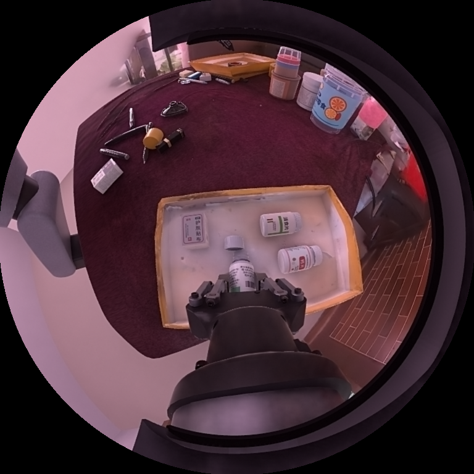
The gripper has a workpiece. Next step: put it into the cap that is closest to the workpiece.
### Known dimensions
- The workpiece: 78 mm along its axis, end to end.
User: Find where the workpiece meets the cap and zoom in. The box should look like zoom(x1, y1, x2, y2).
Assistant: zoom(200, 220, 300, 320)
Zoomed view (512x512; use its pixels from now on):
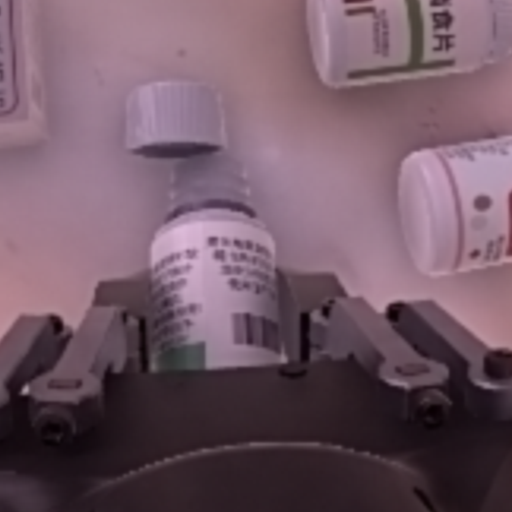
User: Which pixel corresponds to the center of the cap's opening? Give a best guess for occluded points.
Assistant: [176, 150]
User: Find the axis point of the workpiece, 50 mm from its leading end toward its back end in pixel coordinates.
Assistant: [216, 338]
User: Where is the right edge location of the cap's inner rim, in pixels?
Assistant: [221, 148]
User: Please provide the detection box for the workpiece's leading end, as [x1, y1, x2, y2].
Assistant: [171, 153, 245, 192]
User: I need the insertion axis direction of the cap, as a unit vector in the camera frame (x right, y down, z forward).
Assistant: [-0.03, -0.97, 0.24]
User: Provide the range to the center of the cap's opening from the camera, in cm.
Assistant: 23.6 cm
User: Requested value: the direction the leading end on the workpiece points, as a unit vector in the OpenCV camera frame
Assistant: [-0.03, -0.79, 0.61]
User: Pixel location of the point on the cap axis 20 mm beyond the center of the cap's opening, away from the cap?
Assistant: [178, 221]
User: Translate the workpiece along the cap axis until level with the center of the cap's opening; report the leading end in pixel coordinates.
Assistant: [207, 152]
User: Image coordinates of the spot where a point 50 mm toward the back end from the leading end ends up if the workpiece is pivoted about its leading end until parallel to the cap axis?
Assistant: [215, 349]
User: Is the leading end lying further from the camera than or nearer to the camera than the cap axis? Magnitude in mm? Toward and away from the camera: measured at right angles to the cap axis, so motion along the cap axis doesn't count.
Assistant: Hard to tell from this view: somewhere between 0.0 mm and 22.0 mm further. A closer look or another angle would help.
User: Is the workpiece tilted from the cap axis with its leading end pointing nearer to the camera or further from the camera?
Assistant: further
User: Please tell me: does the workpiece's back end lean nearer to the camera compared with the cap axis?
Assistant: yes
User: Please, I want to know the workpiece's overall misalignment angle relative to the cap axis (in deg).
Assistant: 24°
